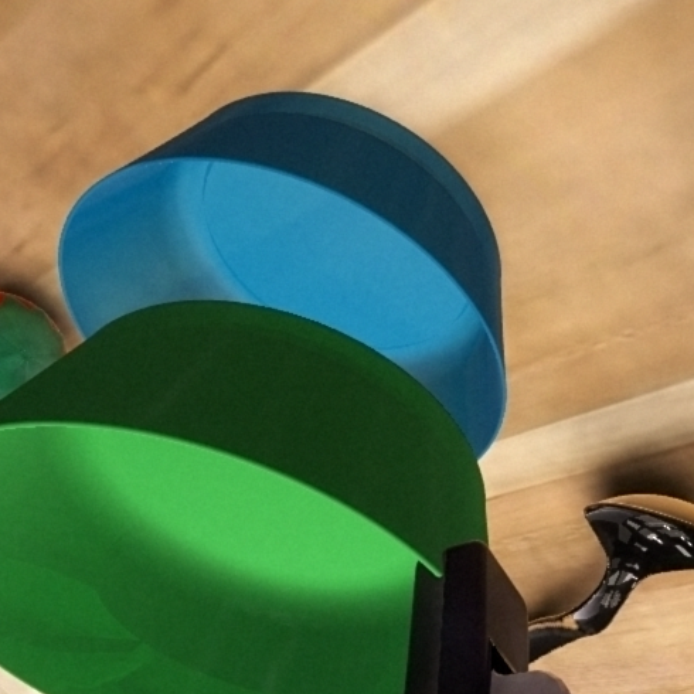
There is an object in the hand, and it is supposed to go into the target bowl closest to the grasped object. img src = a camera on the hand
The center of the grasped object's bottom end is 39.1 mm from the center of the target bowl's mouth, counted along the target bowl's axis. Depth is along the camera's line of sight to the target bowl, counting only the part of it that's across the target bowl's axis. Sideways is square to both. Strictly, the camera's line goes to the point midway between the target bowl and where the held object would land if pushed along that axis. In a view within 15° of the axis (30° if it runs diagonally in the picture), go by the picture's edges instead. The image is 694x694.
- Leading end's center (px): [281, 465]
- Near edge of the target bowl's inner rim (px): [352, 202]
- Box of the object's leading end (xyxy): [75, 296, 485, 589]
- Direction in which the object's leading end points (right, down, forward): [0.17, -0.74, 0.65]
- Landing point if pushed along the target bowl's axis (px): [335, 347]
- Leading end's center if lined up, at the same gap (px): [227, 472]

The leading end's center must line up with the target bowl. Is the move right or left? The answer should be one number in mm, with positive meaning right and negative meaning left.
-10

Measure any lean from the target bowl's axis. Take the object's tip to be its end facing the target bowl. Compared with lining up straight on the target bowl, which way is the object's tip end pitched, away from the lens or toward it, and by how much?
Away from the lens, 6°

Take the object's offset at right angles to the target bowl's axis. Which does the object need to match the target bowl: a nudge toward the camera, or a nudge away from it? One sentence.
It needs a nudge away from the camera.

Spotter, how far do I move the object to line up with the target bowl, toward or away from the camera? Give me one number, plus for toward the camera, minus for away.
-13 mm
